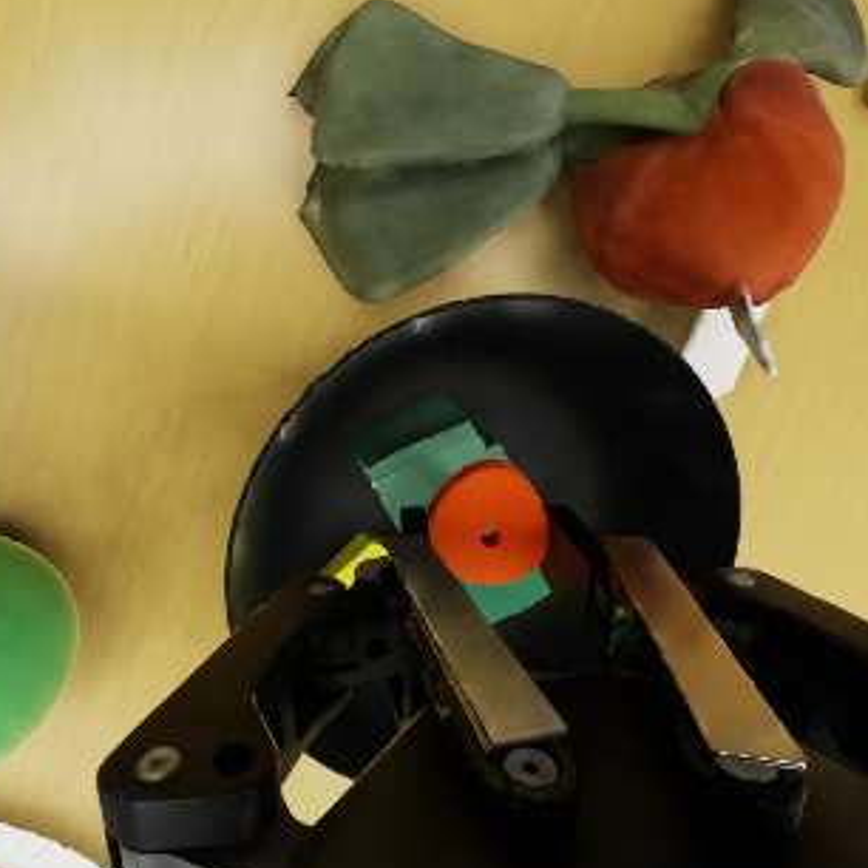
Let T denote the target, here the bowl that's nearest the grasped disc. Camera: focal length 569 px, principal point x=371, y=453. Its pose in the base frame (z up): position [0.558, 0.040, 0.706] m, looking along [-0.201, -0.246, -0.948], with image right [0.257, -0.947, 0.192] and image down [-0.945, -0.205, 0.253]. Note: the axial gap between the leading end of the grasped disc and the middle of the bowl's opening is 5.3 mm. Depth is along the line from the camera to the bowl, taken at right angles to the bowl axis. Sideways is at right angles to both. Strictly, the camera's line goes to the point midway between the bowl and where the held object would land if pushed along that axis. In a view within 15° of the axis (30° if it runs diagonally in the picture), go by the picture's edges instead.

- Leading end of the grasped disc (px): x=483, y=516
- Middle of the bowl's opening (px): x=503, y=575
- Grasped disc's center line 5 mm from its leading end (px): x=486, y=525
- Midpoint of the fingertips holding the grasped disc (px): x=482, y=535
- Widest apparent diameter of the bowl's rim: 539 px
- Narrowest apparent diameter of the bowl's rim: 457 px
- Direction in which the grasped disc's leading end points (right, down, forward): [-0.01, -0.37, 0.93]
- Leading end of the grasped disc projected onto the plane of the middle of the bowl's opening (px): x=476, y=510
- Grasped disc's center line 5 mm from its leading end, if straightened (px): x=489, y=523

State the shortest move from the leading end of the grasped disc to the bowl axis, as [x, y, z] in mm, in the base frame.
[-18.9, -15.7, 0.0]

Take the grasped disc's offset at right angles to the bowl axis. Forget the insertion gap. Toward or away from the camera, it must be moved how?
Away from the camera

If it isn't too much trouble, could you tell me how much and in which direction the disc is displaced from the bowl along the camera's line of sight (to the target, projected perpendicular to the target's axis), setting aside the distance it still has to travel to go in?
23.3 mm toward the camera

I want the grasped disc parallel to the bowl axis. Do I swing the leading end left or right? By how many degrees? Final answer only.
Left, 12°

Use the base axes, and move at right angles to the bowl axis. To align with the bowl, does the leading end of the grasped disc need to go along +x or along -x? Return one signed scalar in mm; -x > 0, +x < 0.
18.9

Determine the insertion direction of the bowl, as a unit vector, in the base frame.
[0.00, 0.00, -1.00]
